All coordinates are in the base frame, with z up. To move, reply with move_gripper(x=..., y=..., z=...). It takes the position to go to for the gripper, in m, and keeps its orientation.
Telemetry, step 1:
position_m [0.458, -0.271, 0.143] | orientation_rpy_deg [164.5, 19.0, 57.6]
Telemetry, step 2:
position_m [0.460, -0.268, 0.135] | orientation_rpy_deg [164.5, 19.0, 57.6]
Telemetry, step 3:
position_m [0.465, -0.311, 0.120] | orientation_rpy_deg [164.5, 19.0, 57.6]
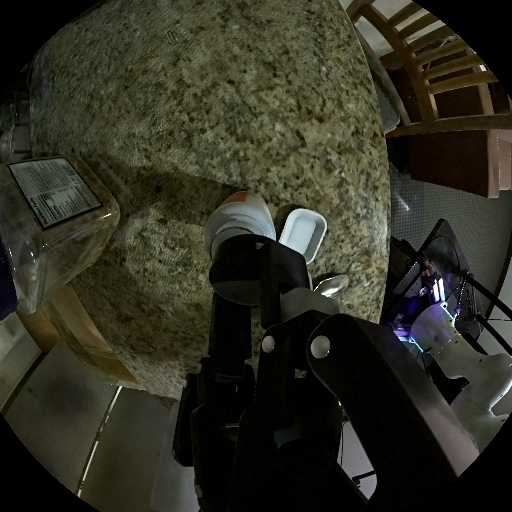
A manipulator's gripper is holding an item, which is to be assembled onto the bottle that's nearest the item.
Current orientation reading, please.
[164.5, 19.0, 57.6]
